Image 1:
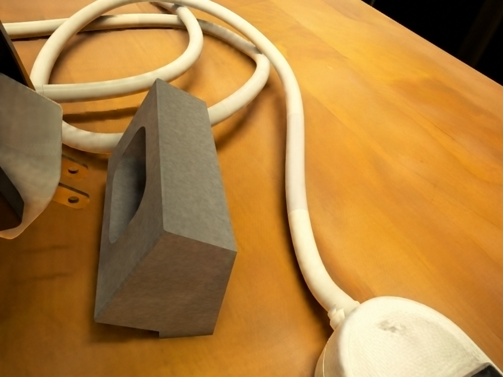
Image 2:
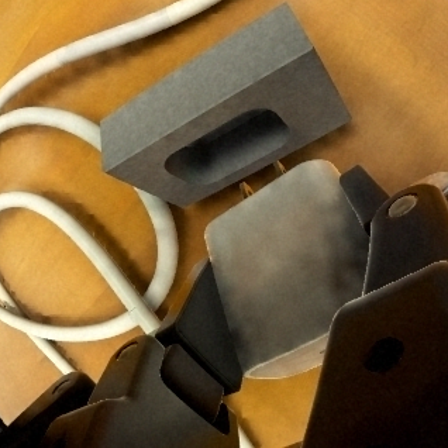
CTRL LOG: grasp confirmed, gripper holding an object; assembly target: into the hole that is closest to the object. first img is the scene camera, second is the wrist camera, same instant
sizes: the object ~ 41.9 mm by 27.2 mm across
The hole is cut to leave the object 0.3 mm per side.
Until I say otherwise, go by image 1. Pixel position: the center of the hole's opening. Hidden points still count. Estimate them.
(127, 181)
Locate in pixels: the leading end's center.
(86, 188)
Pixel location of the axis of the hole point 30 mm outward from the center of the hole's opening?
(34, 149)
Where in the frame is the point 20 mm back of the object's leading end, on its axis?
(22, 162)
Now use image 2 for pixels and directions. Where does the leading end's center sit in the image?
(261, 174)
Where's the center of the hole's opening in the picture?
(228, 151)
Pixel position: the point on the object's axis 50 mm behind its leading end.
(323, 317)
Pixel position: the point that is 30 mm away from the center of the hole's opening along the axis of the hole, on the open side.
(253, 232)
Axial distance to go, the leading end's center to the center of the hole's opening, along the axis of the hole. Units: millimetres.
12.9 mm
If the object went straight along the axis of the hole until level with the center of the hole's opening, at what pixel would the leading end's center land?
(250, 142)
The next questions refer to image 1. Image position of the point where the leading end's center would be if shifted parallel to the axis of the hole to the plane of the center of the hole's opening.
(124, 200)
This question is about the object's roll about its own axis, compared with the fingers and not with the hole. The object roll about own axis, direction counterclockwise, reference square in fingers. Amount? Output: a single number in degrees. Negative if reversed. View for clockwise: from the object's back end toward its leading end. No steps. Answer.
0
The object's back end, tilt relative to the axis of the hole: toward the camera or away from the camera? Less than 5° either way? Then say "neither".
Toward
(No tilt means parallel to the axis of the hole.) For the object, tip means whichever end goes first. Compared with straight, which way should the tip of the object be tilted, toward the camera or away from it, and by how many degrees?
Toward the camera, 14°
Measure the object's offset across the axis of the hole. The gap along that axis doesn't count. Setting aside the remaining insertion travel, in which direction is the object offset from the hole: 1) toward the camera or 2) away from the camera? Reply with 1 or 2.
1
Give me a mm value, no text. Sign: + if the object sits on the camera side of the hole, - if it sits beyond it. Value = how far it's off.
4.8
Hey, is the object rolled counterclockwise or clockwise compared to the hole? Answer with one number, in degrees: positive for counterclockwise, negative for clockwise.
0
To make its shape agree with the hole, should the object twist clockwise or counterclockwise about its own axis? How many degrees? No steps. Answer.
0°
